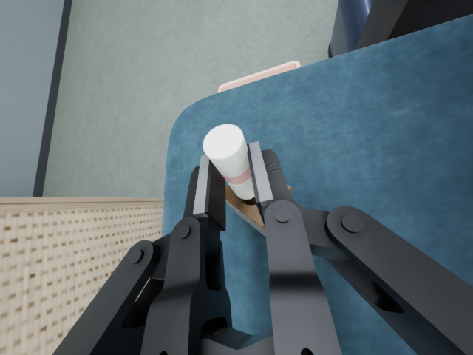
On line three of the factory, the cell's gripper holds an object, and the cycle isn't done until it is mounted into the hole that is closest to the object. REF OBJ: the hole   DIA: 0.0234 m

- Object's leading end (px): (247, 187)
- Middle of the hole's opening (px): (251, 191)
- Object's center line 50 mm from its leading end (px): (228, 152)
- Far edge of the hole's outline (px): (246, 179)
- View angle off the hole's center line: 27°
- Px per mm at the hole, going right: 1.3
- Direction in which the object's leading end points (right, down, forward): [0.25, 0.42, 0.87]
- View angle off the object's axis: 24°
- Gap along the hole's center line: 3.3 mm
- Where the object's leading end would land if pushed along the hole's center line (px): (248, 189)
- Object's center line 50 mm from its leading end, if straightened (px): (227, 146)

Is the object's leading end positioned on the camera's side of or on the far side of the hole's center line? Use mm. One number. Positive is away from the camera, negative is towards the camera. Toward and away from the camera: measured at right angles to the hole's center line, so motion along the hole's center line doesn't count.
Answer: +2.5

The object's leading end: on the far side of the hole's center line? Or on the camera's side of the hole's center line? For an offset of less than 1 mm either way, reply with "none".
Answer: Far side

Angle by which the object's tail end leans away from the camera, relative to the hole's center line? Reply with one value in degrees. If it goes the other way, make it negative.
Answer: -5

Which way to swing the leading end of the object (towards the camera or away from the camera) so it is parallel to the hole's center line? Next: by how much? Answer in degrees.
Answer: Towards, 5°
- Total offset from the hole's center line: 3.3 mm
